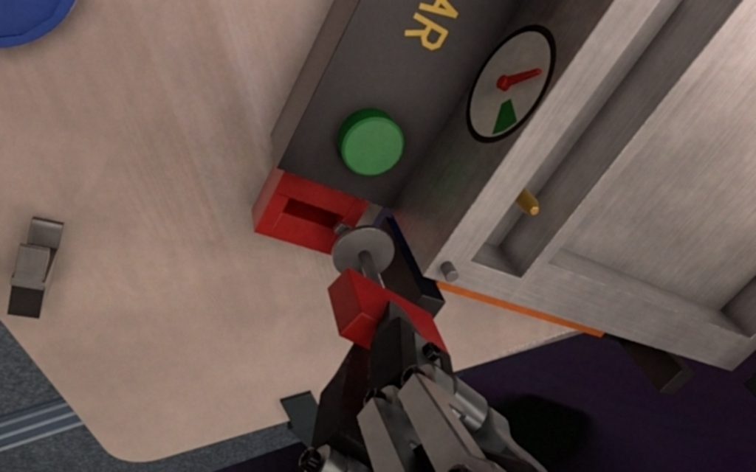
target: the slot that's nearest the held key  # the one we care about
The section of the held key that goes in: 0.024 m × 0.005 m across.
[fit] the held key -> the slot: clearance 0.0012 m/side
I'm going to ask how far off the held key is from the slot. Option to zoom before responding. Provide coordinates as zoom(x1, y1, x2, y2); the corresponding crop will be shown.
zoom(240, 140, 490, 390)
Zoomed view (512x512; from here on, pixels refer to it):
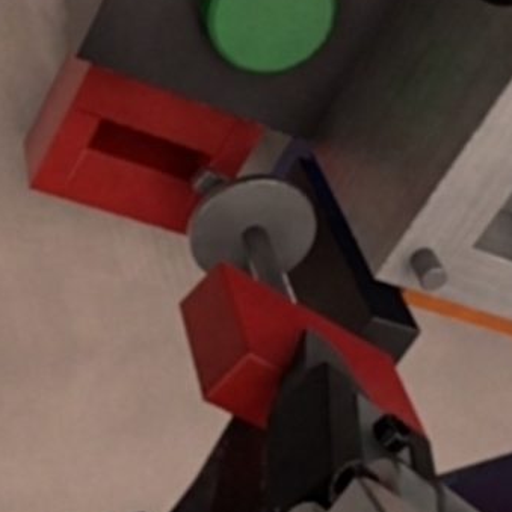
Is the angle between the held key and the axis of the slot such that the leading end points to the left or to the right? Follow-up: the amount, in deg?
0°
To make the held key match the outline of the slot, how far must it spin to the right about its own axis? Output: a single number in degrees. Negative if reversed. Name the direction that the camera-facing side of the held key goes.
-13
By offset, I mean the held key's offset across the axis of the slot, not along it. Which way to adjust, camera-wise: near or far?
Near.
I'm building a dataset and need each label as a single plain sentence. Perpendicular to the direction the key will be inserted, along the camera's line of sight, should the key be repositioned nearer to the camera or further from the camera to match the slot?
It should be repositioned nearer to the camera.
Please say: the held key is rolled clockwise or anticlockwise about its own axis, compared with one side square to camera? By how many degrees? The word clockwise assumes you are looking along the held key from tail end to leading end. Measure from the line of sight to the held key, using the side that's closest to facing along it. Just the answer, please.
32° anticlockwise
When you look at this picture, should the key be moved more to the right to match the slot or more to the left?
left
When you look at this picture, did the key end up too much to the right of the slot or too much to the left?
right
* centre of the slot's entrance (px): (151, 152)
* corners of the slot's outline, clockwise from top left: (102, 118), (214, 156), (198, 184), (87, 147)
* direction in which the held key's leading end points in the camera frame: [-0.24, -0.56, 0.79]
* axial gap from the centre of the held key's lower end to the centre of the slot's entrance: 14 mm
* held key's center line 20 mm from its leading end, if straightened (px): (260, 250)
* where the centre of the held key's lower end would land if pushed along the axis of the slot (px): (224, 156)
